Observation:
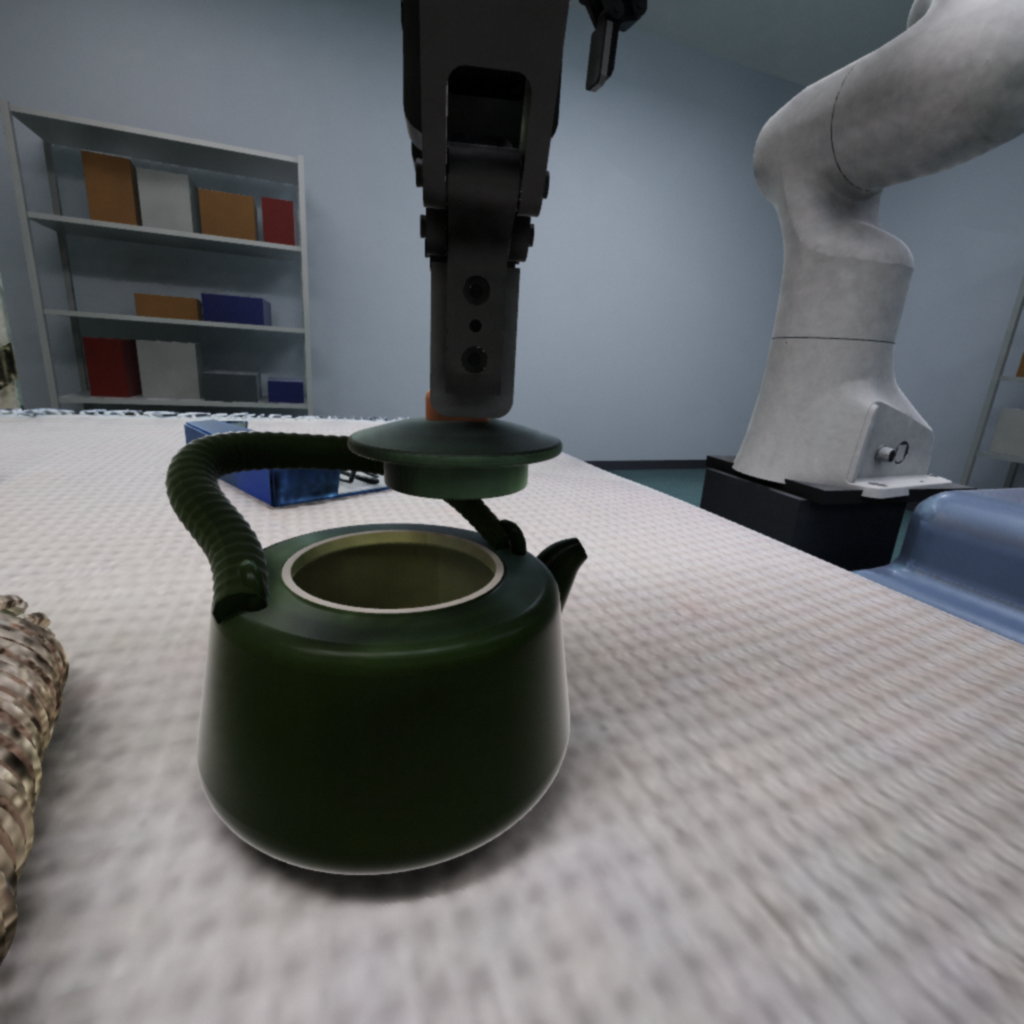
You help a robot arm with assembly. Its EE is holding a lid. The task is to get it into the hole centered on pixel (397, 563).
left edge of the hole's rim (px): (292,562)
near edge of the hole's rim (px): (389,608)
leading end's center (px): (456,481)
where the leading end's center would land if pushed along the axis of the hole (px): (454,537)
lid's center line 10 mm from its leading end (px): (457,448)
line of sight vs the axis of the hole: 68°
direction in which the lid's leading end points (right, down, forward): [-0.04, 0.96, 0.28]
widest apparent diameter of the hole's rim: 206 px
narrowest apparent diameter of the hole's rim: 76 px
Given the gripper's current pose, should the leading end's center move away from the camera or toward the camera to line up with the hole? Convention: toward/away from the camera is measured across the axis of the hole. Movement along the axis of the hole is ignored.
toward
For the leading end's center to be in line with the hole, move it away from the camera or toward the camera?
toward
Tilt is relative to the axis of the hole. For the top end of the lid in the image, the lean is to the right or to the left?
left
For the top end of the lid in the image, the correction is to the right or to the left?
right
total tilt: 2°
